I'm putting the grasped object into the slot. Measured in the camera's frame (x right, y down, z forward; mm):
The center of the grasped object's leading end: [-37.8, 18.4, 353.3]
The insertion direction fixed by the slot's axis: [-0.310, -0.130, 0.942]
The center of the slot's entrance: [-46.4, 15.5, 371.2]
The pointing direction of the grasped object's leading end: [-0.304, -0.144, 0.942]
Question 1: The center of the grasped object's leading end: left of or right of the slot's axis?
Right
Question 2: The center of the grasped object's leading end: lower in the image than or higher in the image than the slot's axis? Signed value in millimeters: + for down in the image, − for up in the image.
0.4
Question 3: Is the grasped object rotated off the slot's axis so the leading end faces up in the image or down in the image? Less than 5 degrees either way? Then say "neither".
neither
